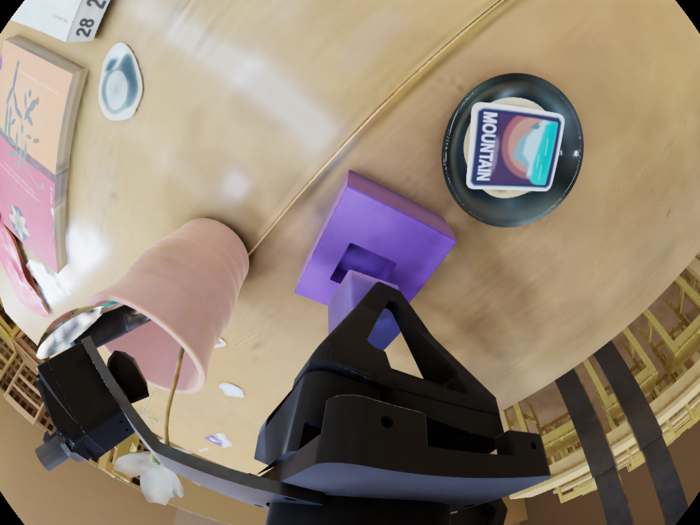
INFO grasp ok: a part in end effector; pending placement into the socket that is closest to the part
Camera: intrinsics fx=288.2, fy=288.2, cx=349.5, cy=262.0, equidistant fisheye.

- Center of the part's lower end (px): (362, 295)
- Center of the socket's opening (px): (362, 271)
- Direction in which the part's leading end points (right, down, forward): [-0.07, -0.61, 0.79]
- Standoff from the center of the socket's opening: 22.1 mm
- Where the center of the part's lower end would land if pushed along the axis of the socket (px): (362, 271)
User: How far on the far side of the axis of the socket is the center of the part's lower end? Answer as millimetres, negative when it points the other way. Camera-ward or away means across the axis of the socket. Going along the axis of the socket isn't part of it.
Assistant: 0.0
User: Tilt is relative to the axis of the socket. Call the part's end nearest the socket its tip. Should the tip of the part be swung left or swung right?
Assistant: It should be swung right.
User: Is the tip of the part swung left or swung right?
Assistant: It's swung left.
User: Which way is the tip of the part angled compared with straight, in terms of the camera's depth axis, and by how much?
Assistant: Toward the camera, 4°
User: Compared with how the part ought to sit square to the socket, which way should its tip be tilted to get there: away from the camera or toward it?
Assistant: Away from the camera
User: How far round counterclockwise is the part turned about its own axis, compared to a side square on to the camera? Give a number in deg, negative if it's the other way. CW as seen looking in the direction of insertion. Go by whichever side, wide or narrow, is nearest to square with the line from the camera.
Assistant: -34
